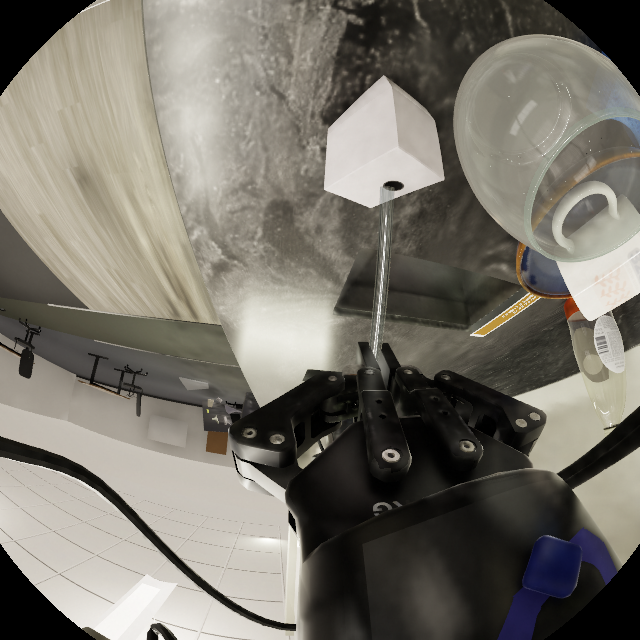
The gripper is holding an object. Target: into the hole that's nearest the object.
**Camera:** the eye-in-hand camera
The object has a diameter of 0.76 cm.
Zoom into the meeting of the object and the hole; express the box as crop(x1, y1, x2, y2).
crop(330, 140, 430, 240)
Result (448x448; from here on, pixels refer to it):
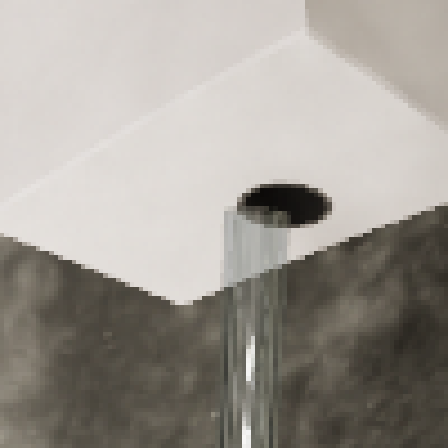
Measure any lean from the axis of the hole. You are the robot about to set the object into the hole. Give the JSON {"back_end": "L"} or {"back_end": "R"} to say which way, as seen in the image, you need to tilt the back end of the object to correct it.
{"back_end": "R"}
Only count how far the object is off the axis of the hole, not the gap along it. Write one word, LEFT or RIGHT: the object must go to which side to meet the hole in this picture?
RIGHT
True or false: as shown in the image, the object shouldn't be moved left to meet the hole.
True
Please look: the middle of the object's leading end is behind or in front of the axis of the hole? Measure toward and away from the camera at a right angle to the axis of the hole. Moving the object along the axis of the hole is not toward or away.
in front
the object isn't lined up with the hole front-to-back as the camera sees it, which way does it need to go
back, away from the camera
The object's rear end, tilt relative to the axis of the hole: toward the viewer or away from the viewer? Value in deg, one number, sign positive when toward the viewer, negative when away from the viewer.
-23
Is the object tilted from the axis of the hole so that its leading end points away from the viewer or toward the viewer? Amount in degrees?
toward, 23°
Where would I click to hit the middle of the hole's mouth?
(284, 206)
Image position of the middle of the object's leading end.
(256, 210)
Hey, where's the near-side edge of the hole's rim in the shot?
(284, 185)
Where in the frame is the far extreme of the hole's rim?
(285, 225)
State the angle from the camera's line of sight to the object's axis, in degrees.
83°
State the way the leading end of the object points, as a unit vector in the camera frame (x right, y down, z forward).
[0.02, -0.93, -0.37]
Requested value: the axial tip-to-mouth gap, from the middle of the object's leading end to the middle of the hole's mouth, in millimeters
3.8 mm
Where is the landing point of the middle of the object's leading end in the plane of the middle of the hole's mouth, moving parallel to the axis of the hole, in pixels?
(255, 183)
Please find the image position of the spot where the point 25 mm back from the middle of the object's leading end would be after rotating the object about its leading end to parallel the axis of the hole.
(259, 408)
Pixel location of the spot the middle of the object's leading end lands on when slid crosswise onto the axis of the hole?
(285, 232)
